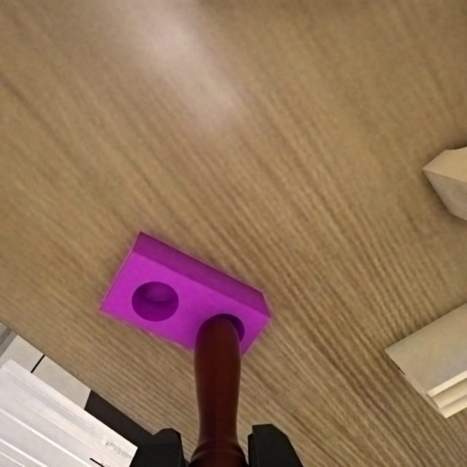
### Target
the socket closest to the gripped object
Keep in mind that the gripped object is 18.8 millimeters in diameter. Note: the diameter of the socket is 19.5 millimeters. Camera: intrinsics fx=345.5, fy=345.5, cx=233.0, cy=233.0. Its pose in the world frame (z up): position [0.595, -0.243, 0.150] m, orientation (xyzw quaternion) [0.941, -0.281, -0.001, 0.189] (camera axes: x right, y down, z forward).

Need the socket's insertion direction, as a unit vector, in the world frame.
[0.00, 0.00, -1.00]
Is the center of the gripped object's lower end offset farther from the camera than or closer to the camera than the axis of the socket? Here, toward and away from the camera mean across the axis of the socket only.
closer
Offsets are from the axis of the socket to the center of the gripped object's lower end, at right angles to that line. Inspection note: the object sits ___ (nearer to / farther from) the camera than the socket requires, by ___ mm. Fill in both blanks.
Nearer to, 2 mm
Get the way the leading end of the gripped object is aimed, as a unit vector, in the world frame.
[0.05, -0.02, -1.00]
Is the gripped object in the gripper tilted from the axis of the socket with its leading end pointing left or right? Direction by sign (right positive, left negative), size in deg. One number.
3
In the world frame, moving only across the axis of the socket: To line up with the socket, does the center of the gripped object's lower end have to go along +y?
no
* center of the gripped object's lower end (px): [217, 332]
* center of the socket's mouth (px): [222, 332]
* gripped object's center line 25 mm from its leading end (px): [217, 375]
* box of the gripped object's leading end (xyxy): [197, 316, 236, 347]
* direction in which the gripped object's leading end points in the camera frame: [-0.05, -0.37, 0.93]
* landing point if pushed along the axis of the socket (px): [216, 328]
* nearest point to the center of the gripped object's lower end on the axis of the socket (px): [223, 336]
